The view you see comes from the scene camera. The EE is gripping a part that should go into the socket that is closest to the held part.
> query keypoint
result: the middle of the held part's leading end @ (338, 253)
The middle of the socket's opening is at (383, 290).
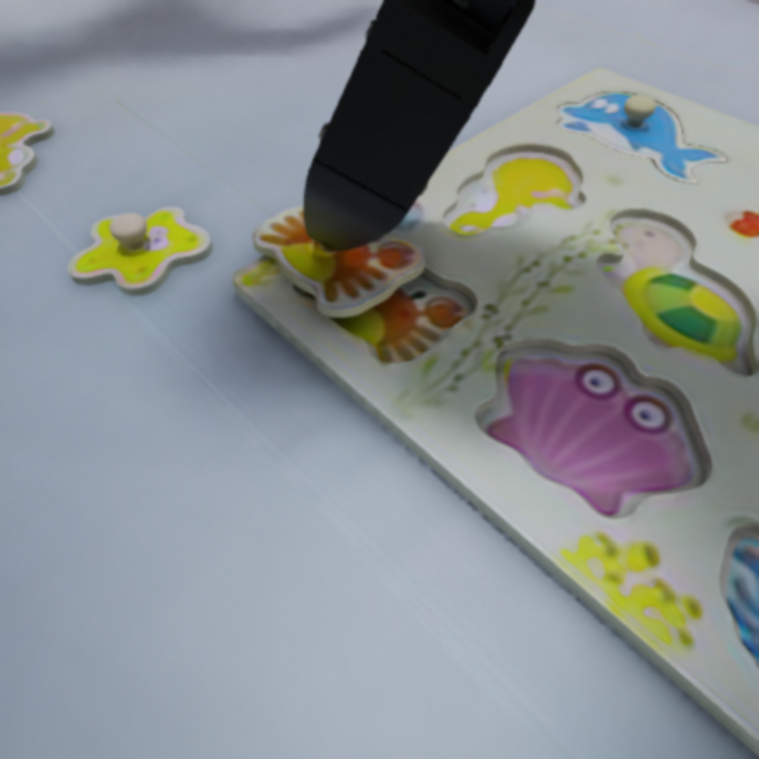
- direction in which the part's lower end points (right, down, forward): [0.03, 0.62, 0.78]
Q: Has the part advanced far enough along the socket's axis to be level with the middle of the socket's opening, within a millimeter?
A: no
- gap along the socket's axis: 2.7 mm
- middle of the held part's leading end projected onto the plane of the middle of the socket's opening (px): (338, 259)
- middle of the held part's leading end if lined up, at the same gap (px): (383, 284)
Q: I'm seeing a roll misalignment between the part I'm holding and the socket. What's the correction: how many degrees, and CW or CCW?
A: 2° CCW
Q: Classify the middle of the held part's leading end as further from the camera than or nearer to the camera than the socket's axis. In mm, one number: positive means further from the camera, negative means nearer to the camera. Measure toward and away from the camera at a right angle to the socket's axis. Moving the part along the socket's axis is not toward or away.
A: 17.9
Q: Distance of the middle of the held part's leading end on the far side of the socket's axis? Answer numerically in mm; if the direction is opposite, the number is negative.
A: 17.9
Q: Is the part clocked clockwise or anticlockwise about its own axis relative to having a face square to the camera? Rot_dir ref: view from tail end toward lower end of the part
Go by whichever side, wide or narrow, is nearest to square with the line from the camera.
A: anticlockwise
